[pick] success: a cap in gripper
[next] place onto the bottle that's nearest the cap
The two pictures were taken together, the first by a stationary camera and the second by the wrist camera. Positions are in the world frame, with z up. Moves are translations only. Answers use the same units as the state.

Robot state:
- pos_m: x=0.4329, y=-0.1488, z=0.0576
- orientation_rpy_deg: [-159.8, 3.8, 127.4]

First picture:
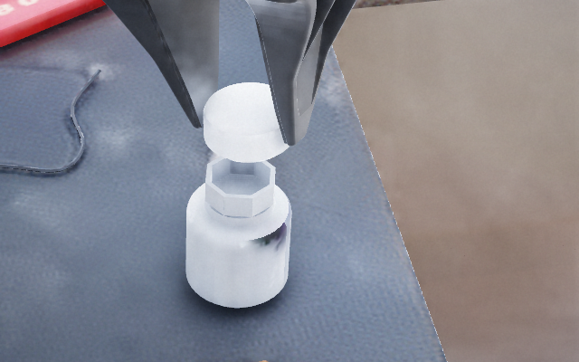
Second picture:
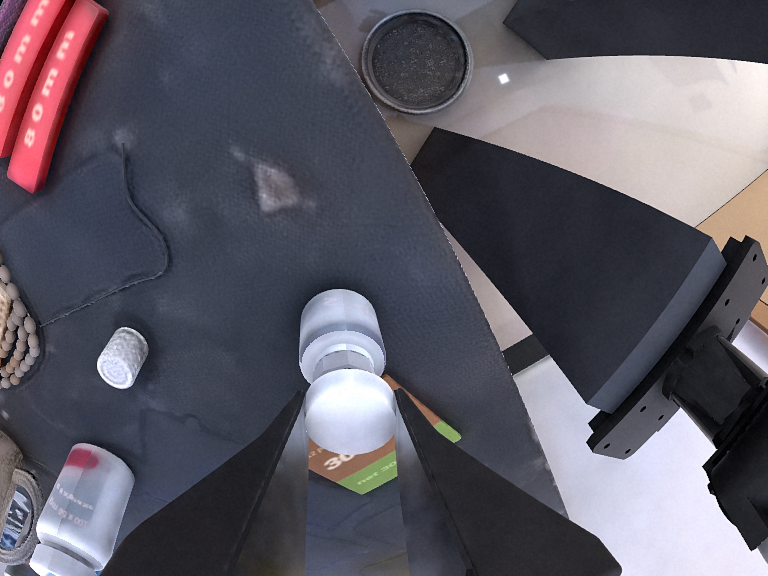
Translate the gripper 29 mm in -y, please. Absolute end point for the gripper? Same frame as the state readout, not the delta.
x=0.4329, y=-0.1778, z=0.0576
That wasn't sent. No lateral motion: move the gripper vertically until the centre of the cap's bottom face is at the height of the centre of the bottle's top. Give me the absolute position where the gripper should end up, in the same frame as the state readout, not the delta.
x=0.4329, y=-0.1488, z=0.0469
